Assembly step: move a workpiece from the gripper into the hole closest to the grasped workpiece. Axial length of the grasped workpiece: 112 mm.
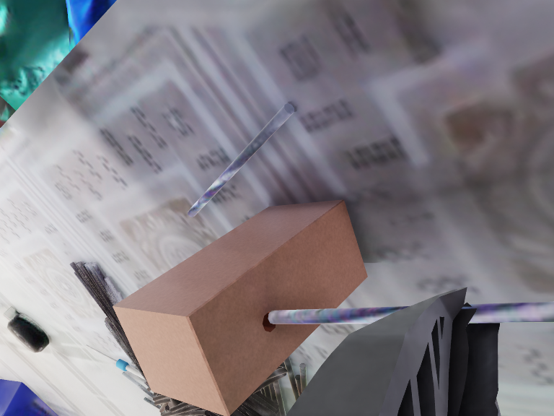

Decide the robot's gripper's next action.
Swing the workpiece's back end 5 deg toward the bottom of the picture, pivoting on its leading end. Shift the workpiece 1.7 mm toward the bottom of the picture. Then guide it straight in.
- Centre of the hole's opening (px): (269, 321)
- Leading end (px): (272, 317)
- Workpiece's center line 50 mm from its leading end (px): (395, 315)
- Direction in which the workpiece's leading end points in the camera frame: [-0.71, 0.16, 0.69]
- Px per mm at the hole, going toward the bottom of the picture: 2.9
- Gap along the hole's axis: 1.6 mm
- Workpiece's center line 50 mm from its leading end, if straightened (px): (398, 332)
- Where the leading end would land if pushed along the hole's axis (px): (269, 316)
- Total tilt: 6 deg
